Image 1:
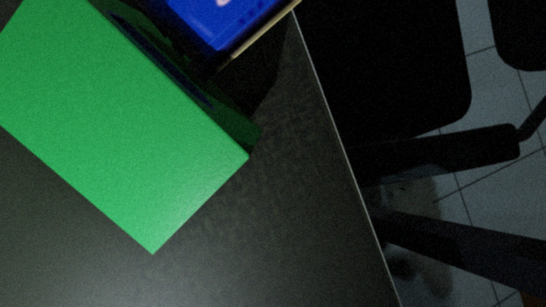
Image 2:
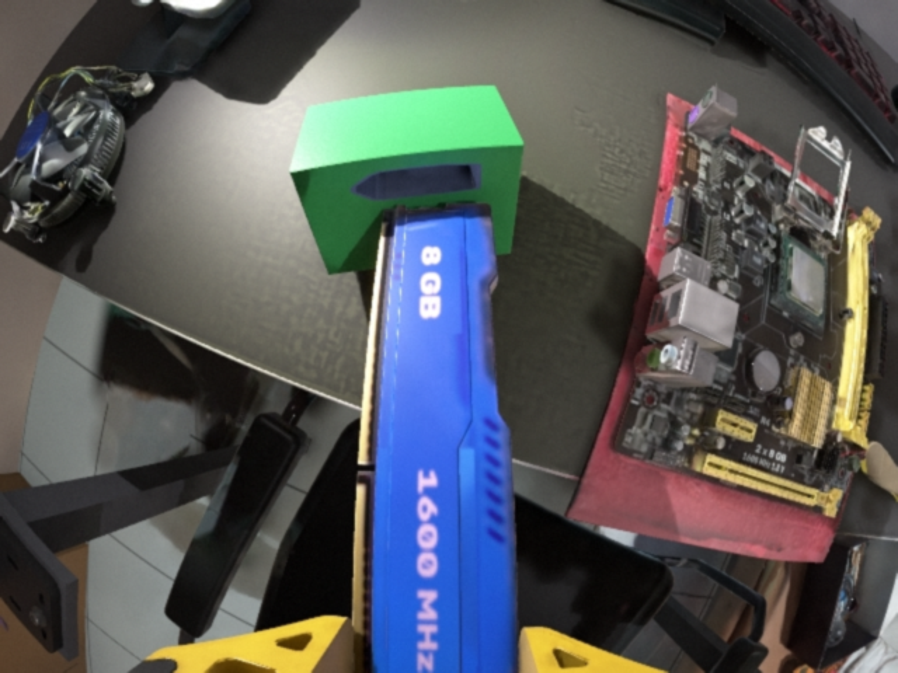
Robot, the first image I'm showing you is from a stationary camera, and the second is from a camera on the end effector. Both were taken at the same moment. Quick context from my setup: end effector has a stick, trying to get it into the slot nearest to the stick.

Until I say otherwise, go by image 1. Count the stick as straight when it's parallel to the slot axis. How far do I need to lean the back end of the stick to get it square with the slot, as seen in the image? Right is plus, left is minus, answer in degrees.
-7°
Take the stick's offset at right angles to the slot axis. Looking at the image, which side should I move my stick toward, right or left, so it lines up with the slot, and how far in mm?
Right, 2.5 mm
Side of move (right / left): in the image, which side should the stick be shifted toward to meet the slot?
Right
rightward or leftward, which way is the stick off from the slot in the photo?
leftward
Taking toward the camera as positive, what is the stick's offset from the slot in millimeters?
-9.8 mm
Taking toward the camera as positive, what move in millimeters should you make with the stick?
9.8 mm
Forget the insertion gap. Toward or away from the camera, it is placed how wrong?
Too far away from the camera
